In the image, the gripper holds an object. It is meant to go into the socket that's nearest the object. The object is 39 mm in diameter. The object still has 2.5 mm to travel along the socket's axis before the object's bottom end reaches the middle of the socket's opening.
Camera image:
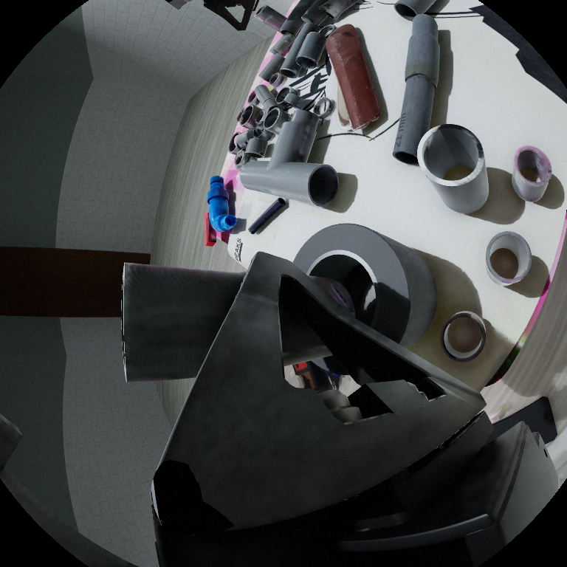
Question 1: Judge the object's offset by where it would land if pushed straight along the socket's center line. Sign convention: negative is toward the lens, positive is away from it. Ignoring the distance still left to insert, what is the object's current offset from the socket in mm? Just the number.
6.7
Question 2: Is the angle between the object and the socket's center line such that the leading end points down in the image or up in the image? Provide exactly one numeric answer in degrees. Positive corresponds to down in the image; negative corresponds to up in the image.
2
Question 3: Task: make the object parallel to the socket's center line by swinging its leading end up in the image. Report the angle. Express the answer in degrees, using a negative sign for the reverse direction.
2
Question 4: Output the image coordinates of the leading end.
(323, 317)
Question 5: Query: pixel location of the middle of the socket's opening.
(335, 299)
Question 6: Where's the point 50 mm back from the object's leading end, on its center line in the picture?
(232, 321)
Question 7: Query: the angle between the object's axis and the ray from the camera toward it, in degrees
40°
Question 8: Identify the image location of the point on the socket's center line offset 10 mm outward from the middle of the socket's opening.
(323, 300)
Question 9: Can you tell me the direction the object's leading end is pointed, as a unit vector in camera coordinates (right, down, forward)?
[0.76, 0.06, 0.65]
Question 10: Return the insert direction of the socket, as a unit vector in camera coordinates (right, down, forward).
[0.75, 0.02, 0.66]
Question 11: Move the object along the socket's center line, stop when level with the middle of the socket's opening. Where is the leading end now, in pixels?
(326, 316)
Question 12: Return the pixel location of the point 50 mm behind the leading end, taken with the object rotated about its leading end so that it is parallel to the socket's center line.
(233, 326)
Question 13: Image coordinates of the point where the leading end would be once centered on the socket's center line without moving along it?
(332, 299)
